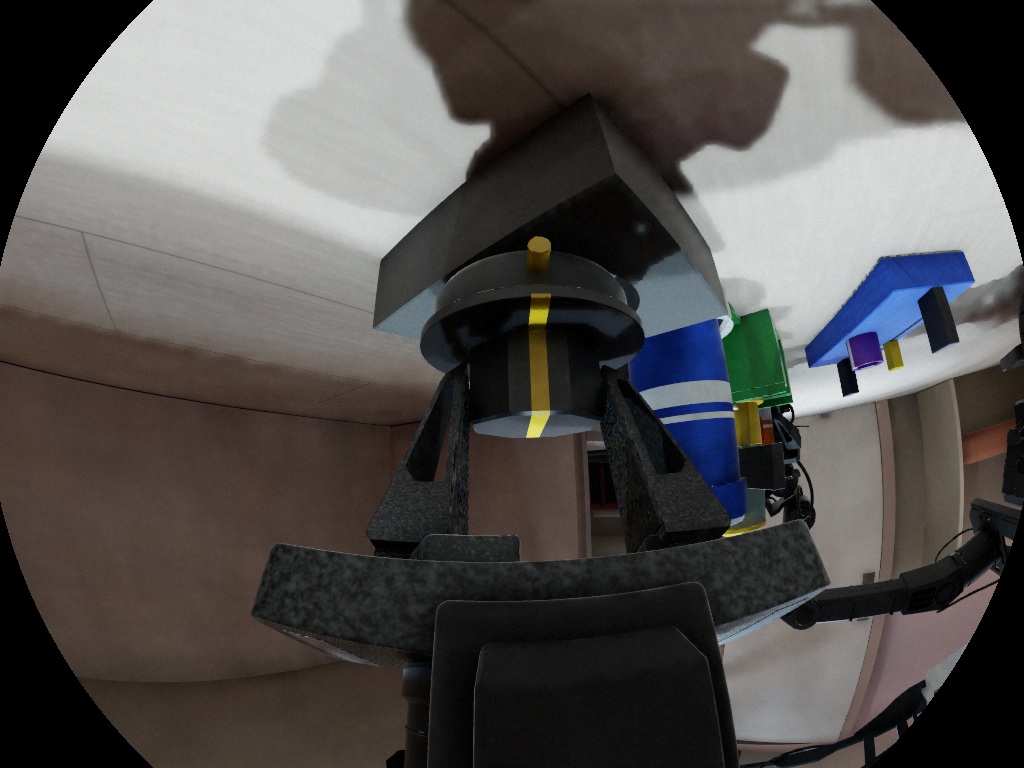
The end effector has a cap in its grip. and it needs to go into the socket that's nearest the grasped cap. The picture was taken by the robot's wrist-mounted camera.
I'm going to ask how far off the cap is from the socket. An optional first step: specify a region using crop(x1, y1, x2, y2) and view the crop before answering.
crop(220, 30, 780, 590)
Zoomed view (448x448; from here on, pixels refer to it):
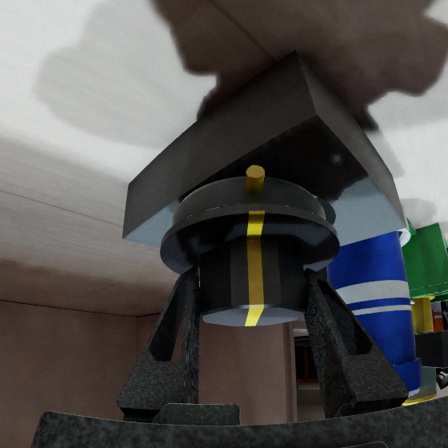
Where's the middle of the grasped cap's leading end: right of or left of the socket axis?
Left
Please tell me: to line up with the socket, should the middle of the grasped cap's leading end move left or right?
Right
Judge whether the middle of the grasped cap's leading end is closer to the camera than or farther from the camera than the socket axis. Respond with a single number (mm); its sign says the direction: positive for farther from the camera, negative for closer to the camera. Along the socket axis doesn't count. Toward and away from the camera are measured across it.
-35.1
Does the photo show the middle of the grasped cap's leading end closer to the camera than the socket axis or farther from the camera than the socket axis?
Closer
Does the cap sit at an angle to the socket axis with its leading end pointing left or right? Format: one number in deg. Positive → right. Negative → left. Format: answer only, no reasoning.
1
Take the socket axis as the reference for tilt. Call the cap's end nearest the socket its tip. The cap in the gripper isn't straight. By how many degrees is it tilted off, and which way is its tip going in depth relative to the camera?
4°, tip away from the camera
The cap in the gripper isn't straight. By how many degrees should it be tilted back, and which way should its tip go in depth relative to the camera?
4°, tip toward the camera
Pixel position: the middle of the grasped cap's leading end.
(248, 219)
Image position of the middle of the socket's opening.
(267, 225)
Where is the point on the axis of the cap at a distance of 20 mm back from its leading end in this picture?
(250, 259)
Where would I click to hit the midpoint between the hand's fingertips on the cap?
(250, 277)
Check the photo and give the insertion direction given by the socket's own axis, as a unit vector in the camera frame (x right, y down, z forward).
[-0.04, -0.97, 0.23]
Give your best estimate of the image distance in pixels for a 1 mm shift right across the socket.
1.7
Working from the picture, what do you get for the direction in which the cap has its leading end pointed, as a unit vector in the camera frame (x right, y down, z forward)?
[-0.02, -0.95, 0.30]
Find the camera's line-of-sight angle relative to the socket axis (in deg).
66
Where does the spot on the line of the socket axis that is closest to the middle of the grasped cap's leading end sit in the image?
(269, 244)
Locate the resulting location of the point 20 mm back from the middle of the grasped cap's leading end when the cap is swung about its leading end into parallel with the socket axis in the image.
(251, 260)
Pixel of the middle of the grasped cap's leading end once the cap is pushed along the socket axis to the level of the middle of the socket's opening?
(247, 197)
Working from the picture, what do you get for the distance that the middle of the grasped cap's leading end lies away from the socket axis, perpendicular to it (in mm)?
36.4
